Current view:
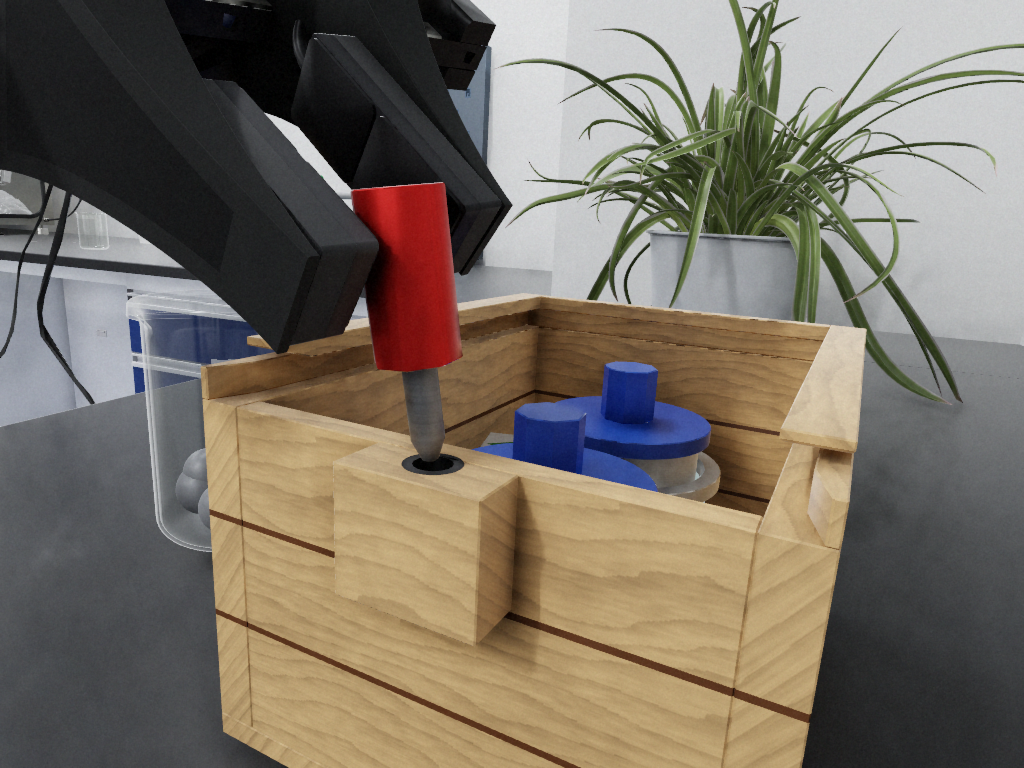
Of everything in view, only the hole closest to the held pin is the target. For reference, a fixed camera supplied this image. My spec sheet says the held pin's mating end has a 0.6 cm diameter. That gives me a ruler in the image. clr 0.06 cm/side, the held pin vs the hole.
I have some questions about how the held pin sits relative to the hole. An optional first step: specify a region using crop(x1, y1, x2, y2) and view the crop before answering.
crop(340, 290, 580, 530)
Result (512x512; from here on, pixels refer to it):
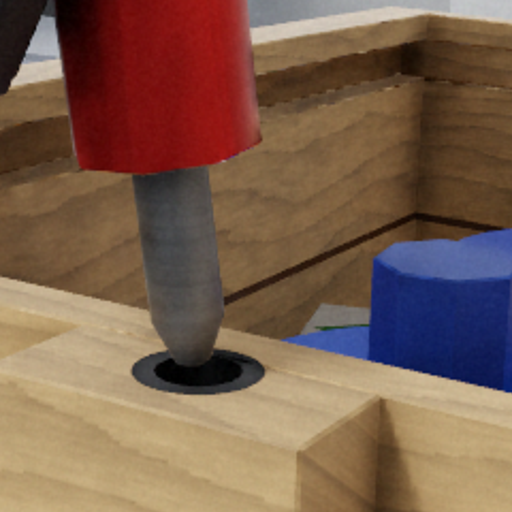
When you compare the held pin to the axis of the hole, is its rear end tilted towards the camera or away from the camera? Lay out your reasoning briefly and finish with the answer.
If it were straight, the held pin would be seen about 70° from end-on
It's seen about 68° from end-on
Its rear end leans 70 - 68 = 2° towards the camera, so its bottom points away from the camera
So: Towards
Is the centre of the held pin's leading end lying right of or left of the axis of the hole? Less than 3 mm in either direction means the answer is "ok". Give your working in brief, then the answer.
Bottom at [193, 361], hole at [198, 370]
Gap along the axis ≈ 0.9 mm
Pushed straight in, it lands at [193, 372]
Its miss has a component of 5.6 px left
Scale that way ≈ 12.24 px/mm
Offset = 5.6 / 12.24 = 0.5 mm
So: ok
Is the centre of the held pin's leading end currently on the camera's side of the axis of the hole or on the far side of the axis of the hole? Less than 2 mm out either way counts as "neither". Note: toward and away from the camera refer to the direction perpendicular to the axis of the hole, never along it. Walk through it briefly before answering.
Bottom at [193, 361], hole at [198, 370]
Gap along the axis ≈ 0.9 mm
Pushed straight in, it lands at [193, 372]
Its miss has a component of 1.7 px towards the camera
Scale that way ≈ 4.33 px/mm
Offset = 1.7 / 4.33 = 0.4 mm
So: neither
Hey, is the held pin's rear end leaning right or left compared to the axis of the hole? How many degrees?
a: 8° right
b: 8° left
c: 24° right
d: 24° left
b
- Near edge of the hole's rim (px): [198, 386]
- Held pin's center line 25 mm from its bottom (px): [156, 61]
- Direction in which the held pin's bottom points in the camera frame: [0.08, 0.95, 0.29]
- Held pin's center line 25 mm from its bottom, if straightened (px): [199, 58]
